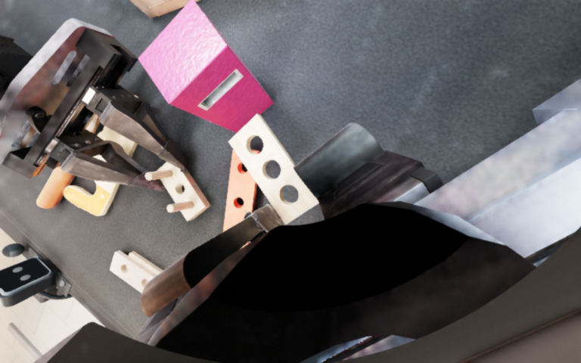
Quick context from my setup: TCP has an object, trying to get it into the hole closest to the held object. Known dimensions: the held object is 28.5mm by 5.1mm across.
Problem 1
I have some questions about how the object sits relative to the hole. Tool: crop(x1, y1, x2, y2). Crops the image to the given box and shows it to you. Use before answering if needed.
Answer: crop(140, 10, 360, 230)
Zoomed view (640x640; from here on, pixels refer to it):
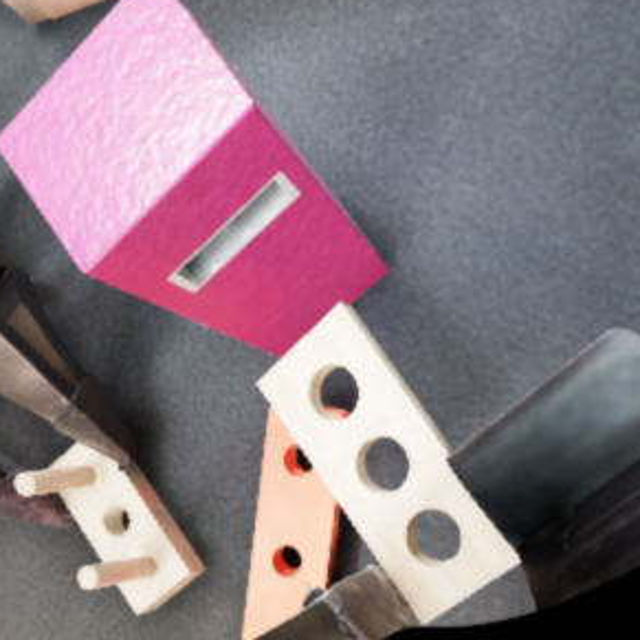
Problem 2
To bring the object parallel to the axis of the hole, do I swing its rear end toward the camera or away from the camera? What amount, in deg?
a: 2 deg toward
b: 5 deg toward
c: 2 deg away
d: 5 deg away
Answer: a
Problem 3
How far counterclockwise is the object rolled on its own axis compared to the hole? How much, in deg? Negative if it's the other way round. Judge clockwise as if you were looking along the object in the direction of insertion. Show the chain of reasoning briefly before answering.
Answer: Across its leading end, its midline runs from x=262, y=382 to x=345, y=303
Matched to the hole, that would run from x=257, y=382 to x=349, y=305
So it's rolled about 8° counterclockwise
=> 8
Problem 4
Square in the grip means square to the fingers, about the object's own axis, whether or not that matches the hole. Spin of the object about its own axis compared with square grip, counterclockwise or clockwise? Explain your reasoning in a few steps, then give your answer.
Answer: Across its leading end, its midline runs from x=262, y=382 to x=345, y=303
Square in the fingers, that would run from x=257, y=382 to x=349, y=305
So it's rolled about 8° counterclockwise
=> Counterclockwise
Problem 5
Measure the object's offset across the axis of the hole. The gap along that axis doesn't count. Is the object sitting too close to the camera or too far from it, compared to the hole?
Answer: Too close
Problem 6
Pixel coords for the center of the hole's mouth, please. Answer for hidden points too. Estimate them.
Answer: x=234, y=236
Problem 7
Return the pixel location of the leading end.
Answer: x=302, y=344
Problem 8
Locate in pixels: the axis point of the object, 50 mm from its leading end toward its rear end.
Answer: x=425, y=521
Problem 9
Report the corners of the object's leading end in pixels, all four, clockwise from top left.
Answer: x=255, y=382, x=340, y=301, x=350, y=305, x=268, y=383
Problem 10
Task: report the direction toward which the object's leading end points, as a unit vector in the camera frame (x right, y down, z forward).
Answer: [-0.57, -0.82, 0.06]
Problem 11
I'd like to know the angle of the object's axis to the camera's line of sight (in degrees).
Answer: 67 deg
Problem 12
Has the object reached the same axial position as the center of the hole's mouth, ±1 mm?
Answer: No
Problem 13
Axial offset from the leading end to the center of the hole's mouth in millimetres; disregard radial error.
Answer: 33.9 mm
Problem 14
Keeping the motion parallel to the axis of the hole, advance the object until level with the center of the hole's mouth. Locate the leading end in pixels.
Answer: x=223, y=232
